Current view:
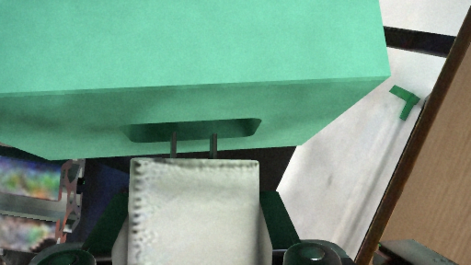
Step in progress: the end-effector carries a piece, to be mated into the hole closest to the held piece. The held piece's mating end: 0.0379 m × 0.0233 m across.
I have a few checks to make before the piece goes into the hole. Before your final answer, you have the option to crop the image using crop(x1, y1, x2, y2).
crop(40, 5, 300, 265)
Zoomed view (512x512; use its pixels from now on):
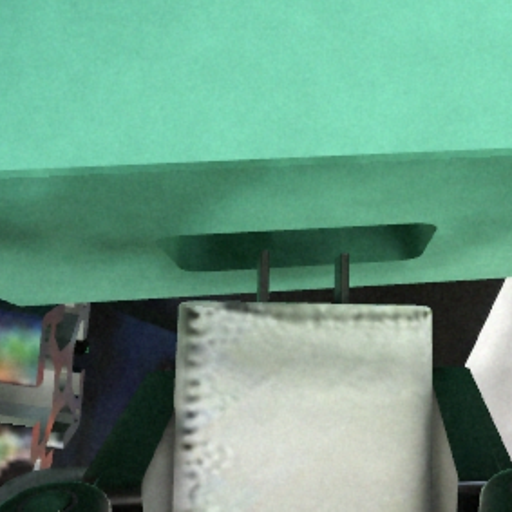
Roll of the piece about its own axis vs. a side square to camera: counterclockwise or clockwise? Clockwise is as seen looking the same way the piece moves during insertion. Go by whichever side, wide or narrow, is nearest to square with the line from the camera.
clockwise
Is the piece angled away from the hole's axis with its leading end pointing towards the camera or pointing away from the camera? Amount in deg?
2.7° towards
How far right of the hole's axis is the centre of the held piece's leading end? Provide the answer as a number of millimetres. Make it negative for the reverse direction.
+0.4
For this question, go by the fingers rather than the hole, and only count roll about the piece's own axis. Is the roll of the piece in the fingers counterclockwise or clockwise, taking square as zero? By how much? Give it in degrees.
9.8° clockwise
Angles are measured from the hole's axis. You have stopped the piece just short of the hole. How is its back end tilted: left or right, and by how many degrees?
Left, 3.8°
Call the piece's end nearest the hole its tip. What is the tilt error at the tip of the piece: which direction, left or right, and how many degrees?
Right, 3.8°
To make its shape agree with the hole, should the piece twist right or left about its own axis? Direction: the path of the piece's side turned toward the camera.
left
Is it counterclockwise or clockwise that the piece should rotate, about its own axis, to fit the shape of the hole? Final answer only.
counterclockwise
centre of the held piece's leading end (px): (303, 254)
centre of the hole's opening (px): (300, 249)
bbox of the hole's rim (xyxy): [148, 221, 440, 273]
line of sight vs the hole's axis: 77.3°
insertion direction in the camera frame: [-0.07, -0.97, 0.21]
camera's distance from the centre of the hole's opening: 12.4 cm
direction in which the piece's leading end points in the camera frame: [0.00, -0.99, 0.17]
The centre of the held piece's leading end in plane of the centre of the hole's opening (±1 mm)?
yes
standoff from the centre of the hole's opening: 0.8 mm
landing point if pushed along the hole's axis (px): (303, 249)
